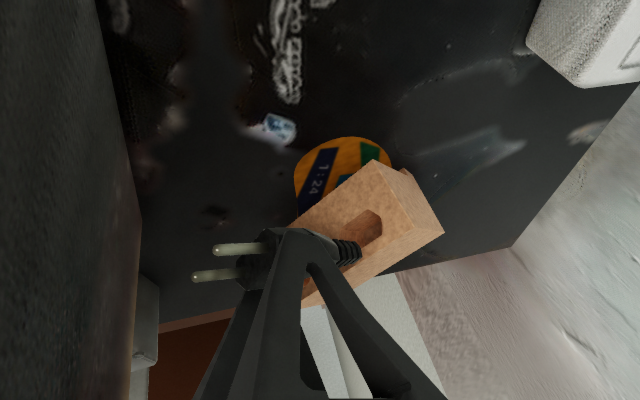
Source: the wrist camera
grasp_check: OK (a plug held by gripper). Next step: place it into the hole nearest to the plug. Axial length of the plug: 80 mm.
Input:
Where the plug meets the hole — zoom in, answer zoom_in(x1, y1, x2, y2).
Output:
zoom_in(150, 120, 430, 400)
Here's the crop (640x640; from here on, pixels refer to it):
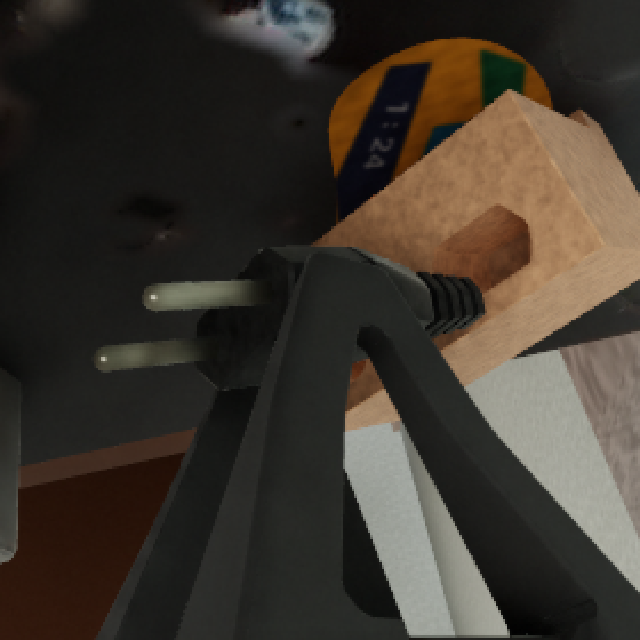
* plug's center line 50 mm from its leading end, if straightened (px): (324, 302)
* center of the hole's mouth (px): (480, 255)
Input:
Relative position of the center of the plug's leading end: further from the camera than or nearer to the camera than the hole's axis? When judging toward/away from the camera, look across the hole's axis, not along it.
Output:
further
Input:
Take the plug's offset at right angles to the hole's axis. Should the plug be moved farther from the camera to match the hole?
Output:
No
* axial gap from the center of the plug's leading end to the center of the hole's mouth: 1.6 mm
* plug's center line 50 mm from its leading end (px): (280, 317)
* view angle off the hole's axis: 28°
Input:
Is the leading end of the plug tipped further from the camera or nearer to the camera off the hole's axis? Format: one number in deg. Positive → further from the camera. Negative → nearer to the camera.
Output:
-12
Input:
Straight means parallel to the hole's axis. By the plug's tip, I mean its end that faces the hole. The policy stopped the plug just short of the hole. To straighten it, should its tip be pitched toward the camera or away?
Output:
Its tip should be pitched away from the camera.
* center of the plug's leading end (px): (466, 302)
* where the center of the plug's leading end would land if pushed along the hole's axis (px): (469, 302)
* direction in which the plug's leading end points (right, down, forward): [0.72, 0.05, 0.69]
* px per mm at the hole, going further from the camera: 4.1
